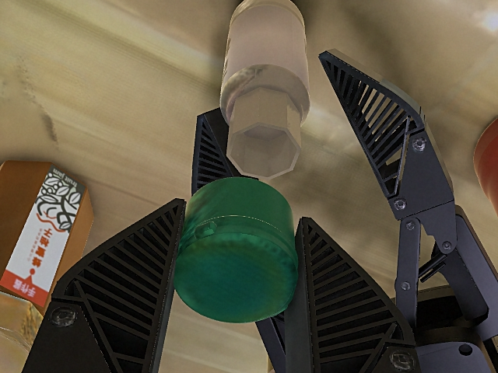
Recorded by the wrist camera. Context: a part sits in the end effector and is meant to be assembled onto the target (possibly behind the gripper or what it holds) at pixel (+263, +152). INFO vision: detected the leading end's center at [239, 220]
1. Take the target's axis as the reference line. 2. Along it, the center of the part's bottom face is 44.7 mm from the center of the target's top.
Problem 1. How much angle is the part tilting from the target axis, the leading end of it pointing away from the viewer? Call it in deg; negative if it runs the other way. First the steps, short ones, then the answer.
Leading end at [239, 220]
20 mm back along its center line: [236, 267]
If it were straight, that would be at [235, 272]
The difference has a component of 5.2 px toward the viewer
At about 2.3 px/mm, that's 5.2 / 2.3 = 2.3 mm
Its rear end leans asin(2.3 / 20) = 7° that way, so its leading end points away from the viewer
Final answer: 7
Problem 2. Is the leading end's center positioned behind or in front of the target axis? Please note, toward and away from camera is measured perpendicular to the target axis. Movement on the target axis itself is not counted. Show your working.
Leading end at [239, 220], target at [263, 152]
Gap along the axis ≈ 44.7 mm
Pushed straight on, it lands at [245, 131]
Its miss has a component of 19.9 px toward the viewer
Scale that way ≈ 2.15 px/mm
Offset = 19.9 / 2.15 = 9.3 mm
Final answer: In front
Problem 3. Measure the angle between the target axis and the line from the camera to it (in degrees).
39
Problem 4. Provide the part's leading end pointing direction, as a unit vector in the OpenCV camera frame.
[0.03, -0.59, 0.81]
